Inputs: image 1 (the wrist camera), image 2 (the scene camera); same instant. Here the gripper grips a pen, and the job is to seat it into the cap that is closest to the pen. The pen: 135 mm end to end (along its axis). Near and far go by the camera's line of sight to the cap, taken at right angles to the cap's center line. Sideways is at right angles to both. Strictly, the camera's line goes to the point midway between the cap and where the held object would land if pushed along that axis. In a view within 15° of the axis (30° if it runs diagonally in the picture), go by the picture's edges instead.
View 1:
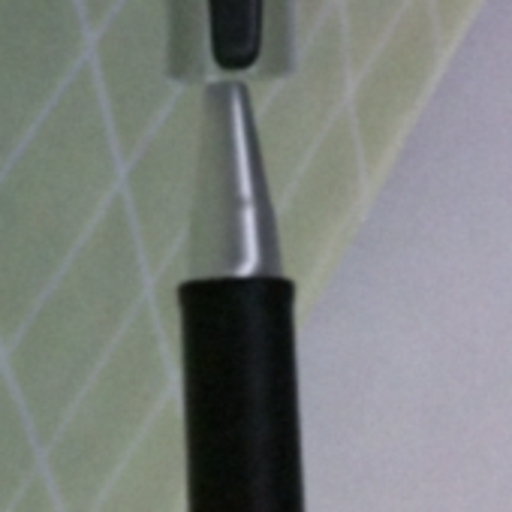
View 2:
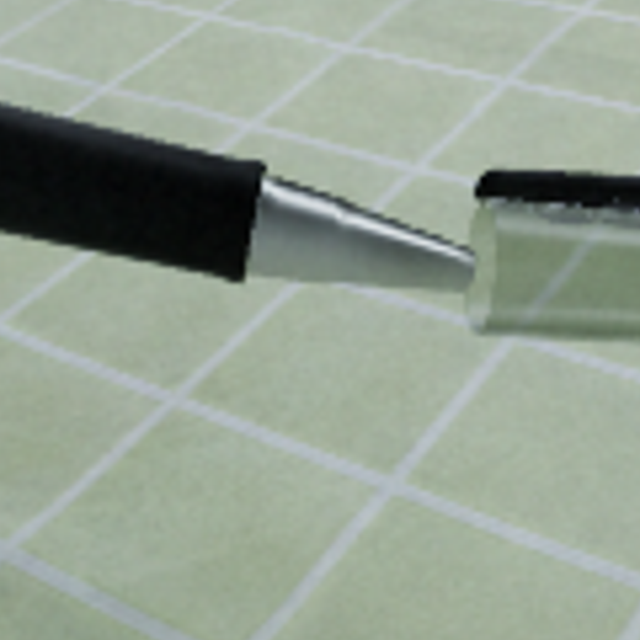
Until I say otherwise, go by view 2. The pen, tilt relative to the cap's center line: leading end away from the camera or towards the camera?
Towards

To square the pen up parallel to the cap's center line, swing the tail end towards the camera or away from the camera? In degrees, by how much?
Towards, 3.1°
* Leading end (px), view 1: (225, 84)
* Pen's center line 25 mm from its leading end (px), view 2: (108, 191)
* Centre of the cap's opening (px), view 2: (479, 268)

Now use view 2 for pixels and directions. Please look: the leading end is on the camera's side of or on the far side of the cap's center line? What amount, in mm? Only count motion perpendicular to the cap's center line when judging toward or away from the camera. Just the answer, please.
Far side, 0.2 mm
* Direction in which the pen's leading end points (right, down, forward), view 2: [0.95, 0.18, 0.24]
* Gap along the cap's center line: 0.5 mm
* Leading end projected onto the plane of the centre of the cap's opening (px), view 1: (225, 78)
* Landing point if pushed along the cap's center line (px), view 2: (478, 272)
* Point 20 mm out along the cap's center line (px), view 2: (187, 246)
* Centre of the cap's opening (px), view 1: (229, 78)
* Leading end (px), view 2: (472, 272)
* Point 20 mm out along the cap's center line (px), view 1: (232, 337)

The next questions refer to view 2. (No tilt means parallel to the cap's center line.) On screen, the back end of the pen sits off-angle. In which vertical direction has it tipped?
Up

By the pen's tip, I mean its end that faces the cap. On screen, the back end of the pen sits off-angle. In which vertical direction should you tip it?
Down
